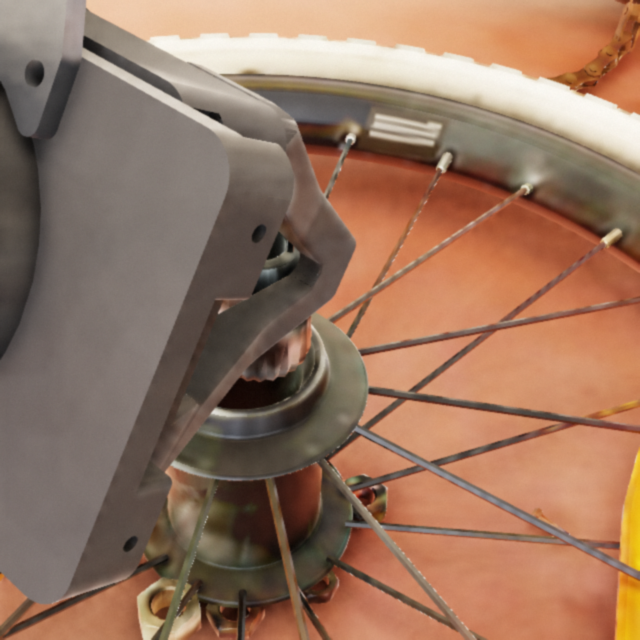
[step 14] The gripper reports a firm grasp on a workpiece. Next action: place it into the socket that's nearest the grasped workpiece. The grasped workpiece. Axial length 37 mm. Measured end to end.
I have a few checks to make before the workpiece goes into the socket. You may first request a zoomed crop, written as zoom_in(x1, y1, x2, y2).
zoom_in(80, 200, 400, 520)
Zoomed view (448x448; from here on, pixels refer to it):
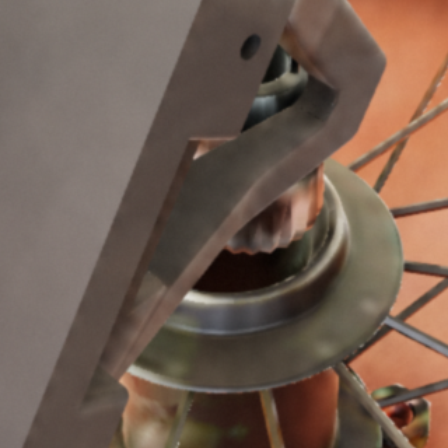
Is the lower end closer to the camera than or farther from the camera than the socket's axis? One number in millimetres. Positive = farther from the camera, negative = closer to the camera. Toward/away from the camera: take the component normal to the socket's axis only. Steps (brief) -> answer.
Lower end at (249,208), socket at (227,213)
Gap along the axis ≈ 2.9 mm
Pushed straight in, it lands at (249,221)
Its miss has a component of 7.9 px closer to the camera
Scale that way ≈ 4.32 px/mm
Offset = 7.9 / 4.32 = 1.8 mm
=> -1.8
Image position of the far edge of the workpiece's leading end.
(248,161)
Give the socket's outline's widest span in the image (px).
209
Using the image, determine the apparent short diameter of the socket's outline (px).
147
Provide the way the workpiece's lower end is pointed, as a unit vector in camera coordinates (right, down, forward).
[-0.04, 0.74, 0.67]
